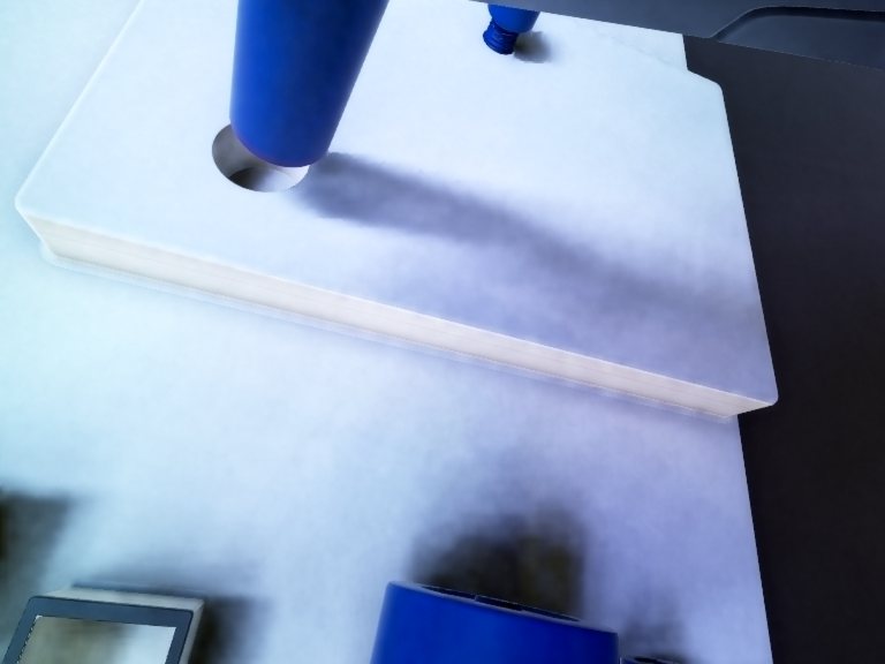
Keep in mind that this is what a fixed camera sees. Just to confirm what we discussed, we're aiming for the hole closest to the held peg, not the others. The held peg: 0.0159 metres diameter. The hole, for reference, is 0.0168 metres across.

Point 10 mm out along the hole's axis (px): (260, 112)
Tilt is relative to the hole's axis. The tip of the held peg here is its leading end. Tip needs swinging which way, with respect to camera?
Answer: Toward the camera.
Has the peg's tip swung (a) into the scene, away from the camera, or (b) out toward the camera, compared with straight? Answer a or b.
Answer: a
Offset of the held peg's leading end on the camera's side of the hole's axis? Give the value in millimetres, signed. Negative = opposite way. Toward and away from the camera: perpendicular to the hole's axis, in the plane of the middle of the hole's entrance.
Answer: 4.5
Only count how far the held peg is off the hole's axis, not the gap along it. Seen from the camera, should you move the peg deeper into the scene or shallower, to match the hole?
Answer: Deeper
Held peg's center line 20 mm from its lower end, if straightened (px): (284, 5)
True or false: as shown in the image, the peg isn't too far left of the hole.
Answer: True
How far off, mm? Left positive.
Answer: -3.3 mm
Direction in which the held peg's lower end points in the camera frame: [-0.44, 0.23, 0.87]
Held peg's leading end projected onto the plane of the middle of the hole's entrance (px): (281, 175)
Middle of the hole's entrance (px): (262, 154)
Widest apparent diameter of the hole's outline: 97 px
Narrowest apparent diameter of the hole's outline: 71 px
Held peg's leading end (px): (282, 124)
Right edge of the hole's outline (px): (309, 159)
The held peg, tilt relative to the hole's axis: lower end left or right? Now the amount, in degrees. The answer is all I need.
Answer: Left, 7°
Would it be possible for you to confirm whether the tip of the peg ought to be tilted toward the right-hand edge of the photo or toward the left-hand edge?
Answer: It ought to be tilted toward the right-hand edge.
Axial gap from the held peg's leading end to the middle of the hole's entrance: 12.6 mm
